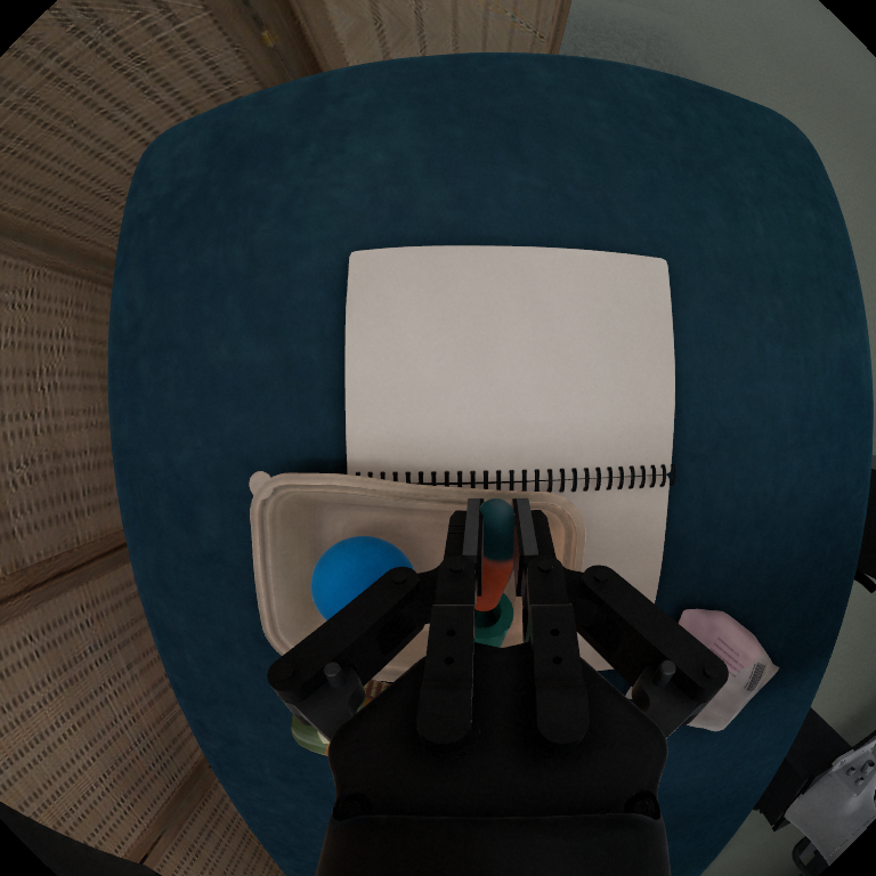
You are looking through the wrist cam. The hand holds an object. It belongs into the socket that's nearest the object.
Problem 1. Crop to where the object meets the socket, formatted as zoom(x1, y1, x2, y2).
zoom(380, 510, 570, 700)
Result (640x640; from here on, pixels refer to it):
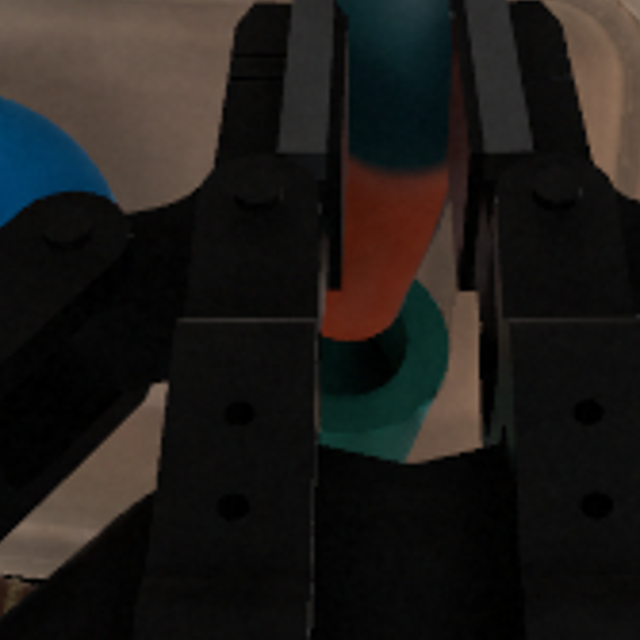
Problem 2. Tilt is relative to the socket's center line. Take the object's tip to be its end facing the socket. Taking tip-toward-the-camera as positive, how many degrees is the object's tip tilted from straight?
4 degrees
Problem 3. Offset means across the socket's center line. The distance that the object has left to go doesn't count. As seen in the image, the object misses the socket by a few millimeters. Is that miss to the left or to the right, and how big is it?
To the left, 2.1 mm
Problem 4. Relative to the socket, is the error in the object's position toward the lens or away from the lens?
Away from the lens
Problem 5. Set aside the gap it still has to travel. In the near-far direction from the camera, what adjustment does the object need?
Move it nearer the camera.
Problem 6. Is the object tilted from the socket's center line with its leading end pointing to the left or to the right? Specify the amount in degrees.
left, 1°
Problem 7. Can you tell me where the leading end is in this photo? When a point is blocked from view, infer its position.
(339, 289)
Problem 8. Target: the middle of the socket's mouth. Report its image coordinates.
(340, 336)
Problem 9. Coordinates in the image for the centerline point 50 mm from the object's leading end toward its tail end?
(410, 51)
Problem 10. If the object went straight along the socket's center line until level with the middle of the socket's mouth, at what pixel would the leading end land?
(329, 324)
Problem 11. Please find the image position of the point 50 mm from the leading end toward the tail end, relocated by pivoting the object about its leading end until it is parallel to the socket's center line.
(401, 69)
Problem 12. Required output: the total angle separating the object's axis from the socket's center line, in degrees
4°
